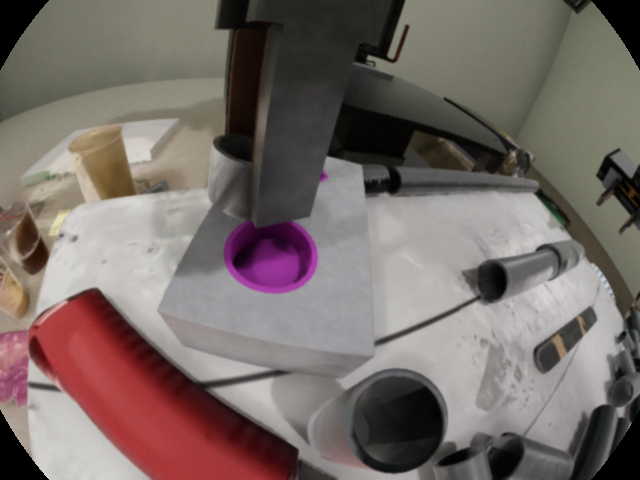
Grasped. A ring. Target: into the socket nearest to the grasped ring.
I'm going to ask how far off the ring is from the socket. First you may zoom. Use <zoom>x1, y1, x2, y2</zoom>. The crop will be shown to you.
<zoom>160, 100, 380, 320</zoom>
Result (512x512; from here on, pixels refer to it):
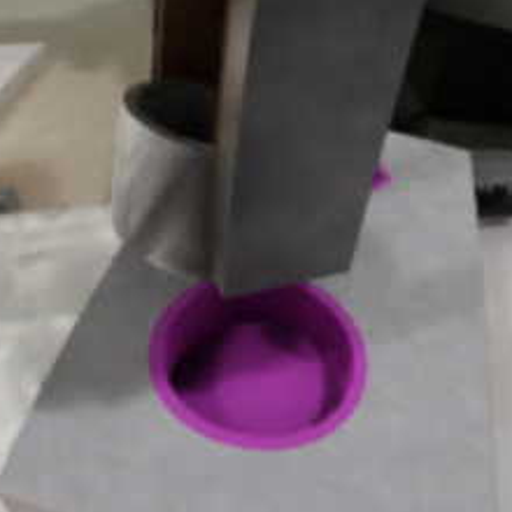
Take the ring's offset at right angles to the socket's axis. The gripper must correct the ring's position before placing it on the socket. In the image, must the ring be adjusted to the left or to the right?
To the right
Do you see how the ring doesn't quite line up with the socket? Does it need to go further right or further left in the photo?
It needs to go further right.
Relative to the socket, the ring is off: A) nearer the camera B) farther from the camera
B
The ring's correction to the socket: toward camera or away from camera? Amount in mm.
Toward camera, 10.8 mm.
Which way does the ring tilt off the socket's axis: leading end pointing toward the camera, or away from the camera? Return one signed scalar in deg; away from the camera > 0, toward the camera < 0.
-8
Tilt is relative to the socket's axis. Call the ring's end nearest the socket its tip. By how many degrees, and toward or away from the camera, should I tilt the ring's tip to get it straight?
8 degrees, away from the camera.
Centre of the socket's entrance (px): (262, 348)
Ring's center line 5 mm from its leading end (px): (205, 197)
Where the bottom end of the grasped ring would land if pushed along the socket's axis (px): (196, 291)
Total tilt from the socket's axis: 13°
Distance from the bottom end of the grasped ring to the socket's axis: 1.49 cm
